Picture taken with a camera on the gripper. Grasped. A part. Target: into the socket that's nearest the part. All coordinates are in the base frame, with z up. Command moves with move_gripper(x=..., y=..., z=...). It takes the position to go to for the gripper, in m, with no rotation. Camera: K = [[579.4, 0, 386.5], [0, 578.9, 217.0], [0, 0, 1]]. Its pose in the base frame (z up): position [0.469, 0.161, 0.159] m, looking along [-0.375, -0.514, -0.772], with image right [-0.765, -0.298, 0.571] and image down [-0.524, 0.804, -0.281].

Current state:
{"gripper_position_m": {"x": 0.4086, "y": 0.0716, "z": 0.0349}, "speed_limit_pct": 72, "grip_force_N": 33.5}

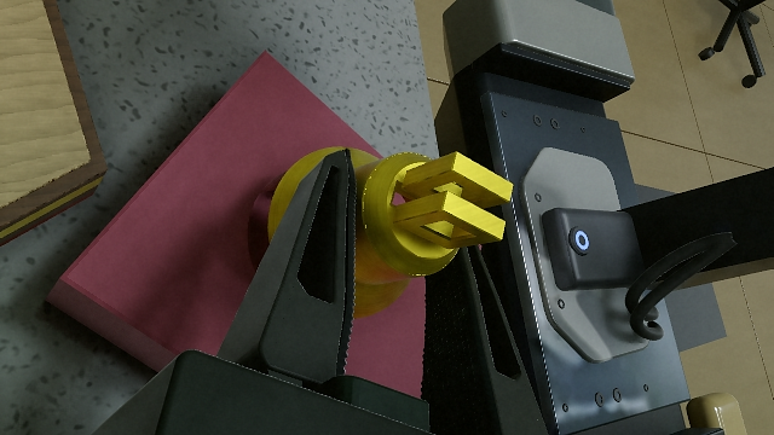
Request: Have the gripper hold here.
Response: move_gripper(x=0.4086, y=0.0716, z=0.0349)

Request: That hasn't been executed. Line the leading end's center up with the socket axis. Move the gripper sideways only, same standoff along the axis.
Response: move_gripper(x=0.4082, y=0.0707, z=0.0349)
